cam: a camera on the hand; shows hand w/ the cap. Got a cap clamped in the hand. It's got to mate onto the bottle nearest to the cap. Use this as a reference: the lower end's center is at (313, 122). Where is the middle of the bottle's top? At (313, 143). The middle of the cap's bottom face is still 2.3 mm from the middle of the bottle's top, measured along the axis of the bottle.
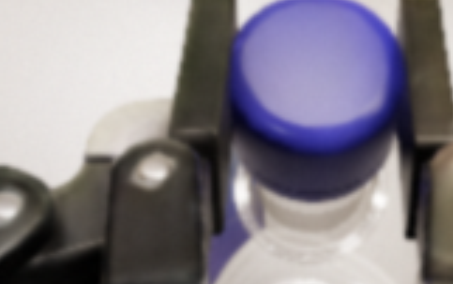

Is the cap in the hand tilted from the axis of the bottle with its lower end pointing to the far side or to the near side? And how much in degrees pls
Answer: near side, 3°

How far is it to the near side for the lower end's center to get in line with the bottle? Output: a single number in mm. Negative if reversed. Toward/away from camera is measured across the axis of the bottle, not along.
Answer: 3.0

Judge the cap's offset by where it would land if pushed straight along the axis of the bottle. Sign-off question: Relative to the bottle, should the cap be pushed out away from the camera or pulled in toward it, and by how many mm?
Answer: In toward the camera, 3.0 mm
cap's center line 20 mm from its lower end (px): (315, 67)
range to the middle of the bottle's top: 17.5 cm
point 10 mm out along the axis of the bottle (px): (313, 120)
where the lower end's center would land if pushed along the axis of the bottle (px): (313, 127)
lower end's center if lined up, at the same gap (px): (313, 138)
